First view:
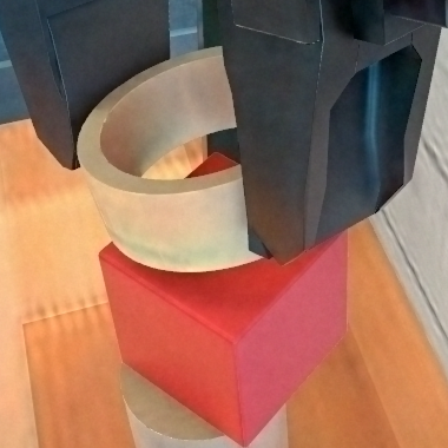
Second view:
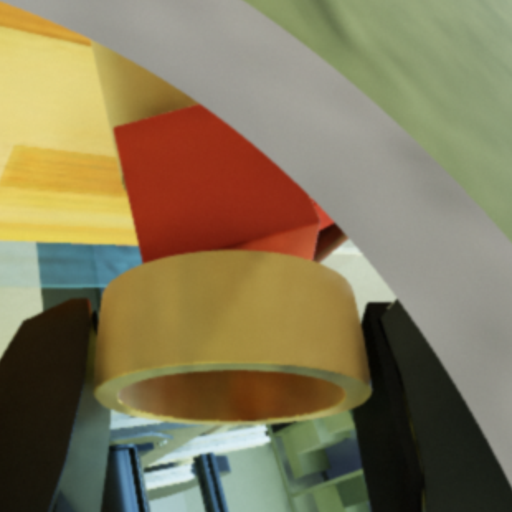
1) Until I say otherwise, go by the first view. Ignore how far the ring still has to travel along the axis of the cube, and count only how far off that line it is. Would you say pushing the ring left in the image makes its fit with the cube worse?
No
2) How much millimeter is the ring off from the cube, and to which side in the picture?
1.4 mm to the right
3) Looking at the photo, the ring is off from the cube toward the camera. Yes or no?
No
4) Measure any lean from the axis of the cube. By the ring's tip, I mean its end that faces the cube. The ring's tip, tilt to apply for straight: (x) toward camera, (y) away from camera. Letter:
y
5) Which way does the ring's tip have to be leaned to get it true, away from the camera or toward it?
Away
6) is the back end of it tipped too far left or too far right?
left
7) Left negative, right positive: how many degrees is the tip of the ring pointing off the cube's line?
9.0°
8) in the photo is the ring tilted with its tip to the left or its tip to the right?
right
